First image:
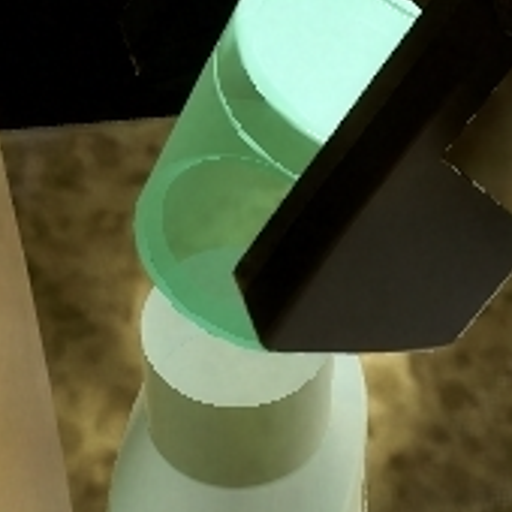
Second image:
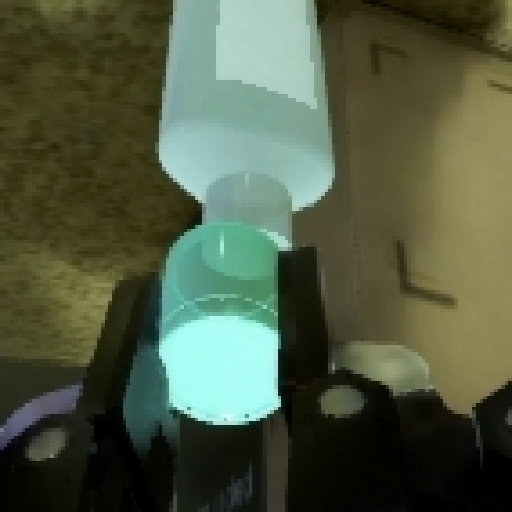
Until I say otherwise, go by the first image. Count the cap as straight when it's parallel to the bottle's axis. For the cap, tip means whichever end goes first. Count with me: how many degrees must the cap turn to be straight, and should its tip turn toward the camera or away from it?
3 degrees, away from the camera.
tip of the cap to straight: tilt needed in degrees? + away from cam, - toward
+3°
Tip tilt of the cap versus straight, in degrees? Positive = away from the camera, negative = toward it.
-3°
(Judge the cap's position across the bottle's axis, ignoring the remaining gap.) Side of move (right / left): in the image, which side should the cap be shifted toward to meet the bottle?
Left
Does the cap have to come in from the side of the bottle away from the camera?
Yes
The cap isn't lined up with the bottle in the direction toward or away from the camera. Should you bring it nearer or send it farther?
Nearer
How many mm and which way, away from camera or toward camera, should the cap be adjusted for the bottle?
4.3 mm toward the camera.
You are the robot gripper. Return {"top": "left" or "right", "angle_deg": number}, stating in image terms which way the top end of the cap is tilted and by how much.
{"top": "right", "angle_deg": 21}
